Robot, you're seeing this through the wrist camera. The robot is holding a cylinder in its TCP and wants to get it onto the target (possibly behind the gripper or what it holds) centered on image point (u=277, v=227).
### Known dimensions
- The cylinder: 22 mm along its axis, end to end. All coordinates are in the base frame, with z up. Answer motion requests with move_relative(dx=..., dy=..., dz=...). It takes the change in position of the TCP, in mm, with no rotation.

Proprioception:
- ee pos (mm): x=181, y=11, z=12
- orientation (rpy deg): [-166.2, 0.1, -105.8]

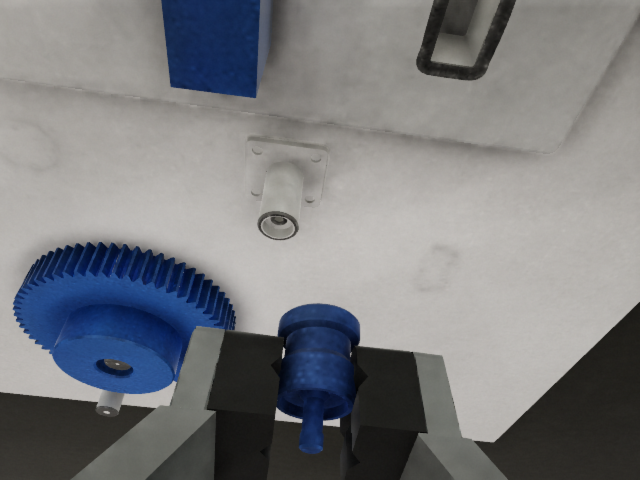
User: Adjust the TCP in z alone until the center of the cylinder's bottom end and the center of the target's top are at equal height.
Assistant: move_relative(dx=0, dy=0, dz=-21)
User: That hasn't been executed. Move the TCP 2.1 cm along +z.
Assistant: move_relative(dx=0, dy=0, dz=21)
